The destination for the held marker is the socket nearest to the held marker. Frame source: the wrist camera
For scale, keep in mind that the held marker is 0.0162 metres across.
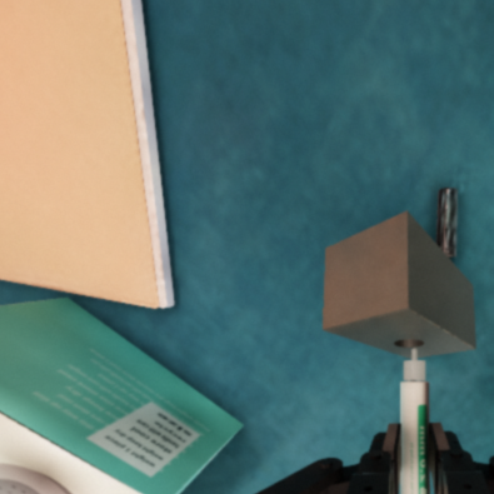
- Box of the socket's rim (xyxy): [394, 339, 424, 347]
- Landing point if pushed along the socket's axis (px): (414, 342)
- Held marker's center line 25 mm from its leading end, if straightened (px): (415, 392)
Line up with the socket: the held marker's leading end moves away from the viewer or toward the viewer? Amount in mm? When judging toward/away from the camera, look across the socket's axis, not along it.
Hard to tell from this view: somewhere between 7.0 mm toward and 5.0 mm away. I'd look again from closer, or from another side.
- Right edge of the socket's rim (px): (424, 343)
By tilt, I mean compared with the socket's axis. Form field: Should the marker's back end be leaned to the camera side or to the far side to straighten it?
The back end should be leaned 6° to the camera side.
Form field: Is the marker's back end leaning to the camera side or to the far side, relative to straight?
The back end leans 6° to the far side.
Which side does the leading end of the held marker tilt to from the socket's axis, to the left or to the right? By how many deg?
0°
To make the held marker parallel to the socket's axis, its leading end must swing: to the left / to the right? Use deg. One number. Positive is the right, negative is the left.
0
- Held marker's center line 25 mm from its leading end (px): (414, 392)
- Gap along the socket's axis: 3.2 mm
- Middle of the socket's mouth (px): (409, 343)
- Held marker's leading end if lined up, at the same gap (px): (409, 348)
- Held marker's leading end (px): (414, 347)
